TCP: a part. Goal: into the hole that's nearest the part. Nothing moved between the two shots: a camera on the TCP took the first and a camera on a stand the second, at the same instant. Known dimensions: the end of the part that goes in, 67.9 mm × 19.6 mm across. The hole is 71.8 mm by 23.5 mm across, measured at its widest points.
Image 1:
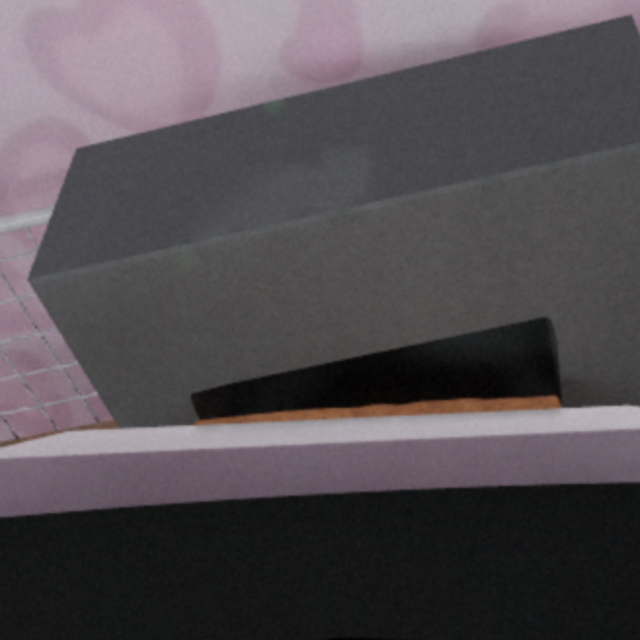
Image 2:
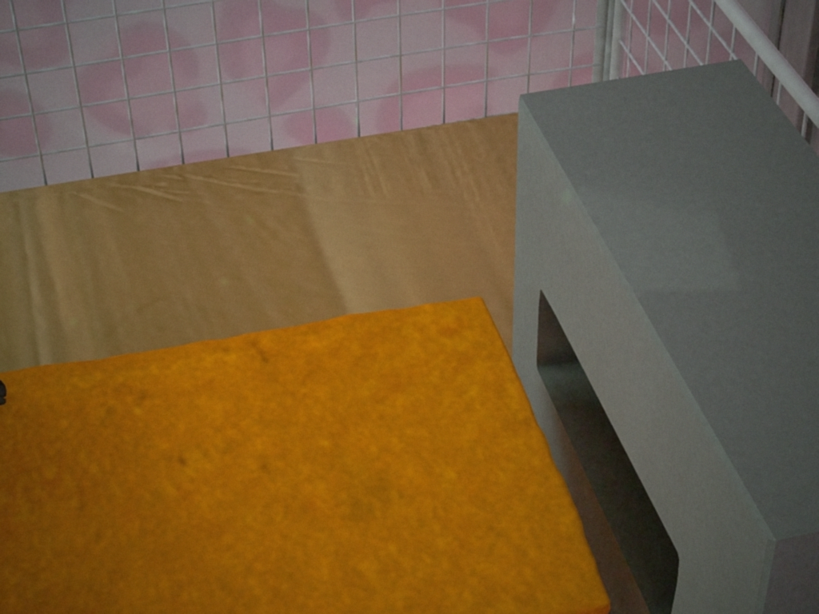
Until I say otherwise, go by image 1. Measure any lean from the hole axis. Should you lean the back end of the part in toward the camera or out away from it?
away

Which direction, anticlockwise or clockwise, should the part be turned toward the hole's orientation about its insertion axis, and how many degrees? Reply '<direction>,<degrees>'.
anticlockwise,12
